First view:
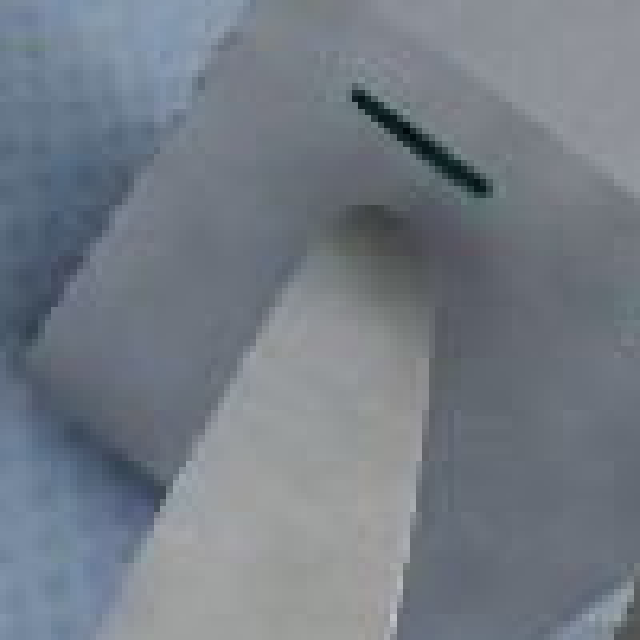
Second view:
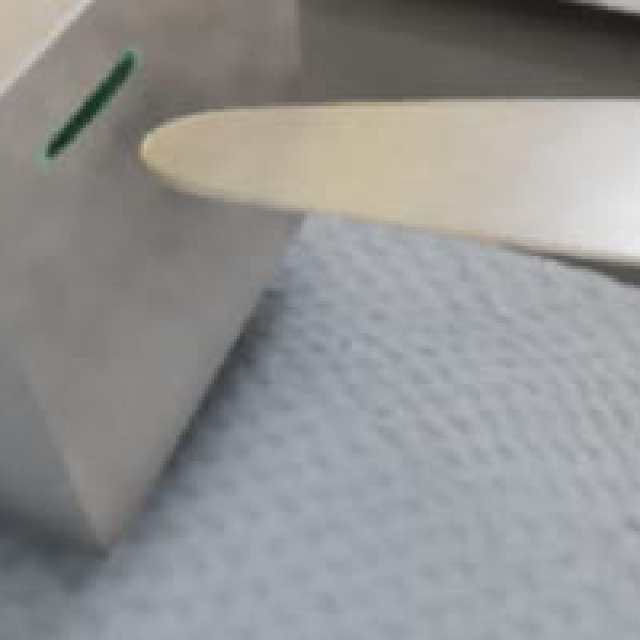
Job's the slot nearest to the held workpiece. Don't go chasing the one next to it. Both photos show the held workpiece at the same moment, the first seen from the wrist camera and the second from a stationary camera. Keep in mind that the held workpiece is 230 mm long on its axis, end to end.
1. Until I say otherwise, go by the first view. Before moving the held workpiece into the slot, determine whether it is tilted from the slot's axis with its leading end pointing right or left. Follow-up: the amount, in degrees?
left, 8°
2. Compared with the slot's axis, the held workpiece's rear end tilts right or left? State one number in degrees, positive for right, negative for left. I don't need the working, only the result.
8
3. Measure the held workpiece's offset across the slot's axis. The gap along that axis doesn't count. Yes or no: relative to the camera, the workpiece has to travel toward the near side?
Yes
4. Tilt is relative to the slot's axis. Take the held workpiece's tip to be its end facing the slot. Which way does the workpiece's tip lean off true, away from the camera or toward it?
Away
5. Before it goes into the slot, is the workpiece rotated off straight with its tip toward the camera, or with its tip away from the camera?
It's rotated with its tip away from the camera.
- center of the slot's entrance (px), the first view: (419, 143)
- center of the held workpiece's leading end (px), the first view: (391, 214)
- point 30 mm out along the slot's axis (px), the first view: (256, 409)
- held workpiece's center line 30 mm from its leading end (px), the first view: (309, 479)
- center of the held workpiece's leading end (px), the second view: (140, 147)
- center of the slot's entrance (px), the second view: (93, 105)
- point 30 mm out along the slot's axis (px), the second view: (448, 209)
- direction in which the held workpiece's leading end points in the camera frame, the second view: [-0.95, -0.06, 0.32]
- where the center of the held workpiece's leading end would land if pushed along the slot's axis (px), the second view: (114, 139)
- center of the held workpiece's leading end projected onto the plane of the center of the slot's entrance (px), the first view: (403, 194)
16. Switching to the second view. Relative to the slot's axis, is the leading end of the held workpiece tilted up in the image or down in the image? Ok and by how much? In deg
down, 12°
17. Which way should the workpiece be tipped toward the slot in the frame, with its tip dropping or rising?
rising
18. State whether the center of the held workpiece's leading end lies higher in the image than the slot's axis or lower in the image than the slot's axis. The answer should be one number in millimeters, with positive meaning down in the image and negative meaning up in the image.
2.2
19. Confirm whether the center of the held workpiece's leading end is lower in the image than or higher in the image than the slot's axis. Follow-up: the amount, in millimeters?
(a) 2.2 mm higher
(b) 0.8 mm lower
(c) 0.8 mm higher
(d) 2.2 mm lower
d
